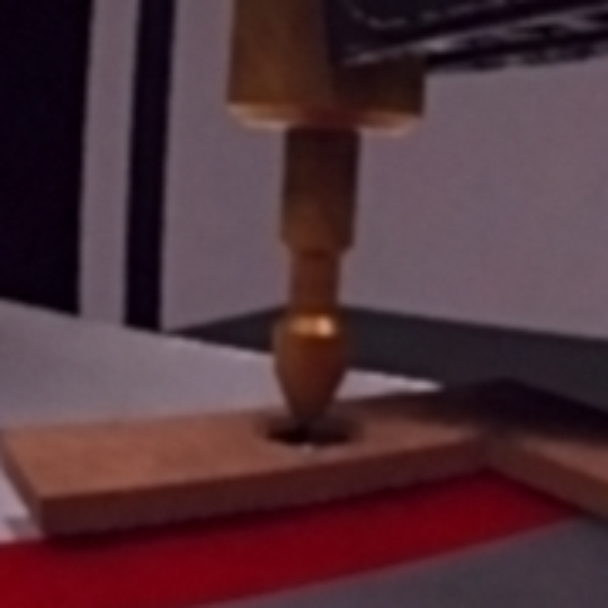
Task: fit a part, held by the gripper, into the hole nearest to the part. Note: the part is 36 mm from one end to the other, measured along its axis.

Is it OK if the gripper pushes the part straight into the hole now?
Yes. It's lined up and straight, so slide it straight in.

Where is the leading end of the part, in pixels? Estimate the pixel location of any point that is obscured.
(307, 419)

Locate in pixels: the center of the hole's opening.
(308, 429)

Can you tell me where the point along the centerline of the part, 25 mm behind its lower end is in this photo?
(324, 109)

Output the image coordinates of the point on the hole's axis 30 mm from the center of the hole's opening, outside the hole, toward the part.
(326, 56)

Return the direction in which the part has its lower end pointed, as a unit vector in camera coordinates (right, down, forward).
[-0.06, 1.00, 0.00]

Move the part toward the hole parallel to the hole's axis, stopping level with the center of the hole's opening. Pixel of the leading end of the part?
(307, 429)
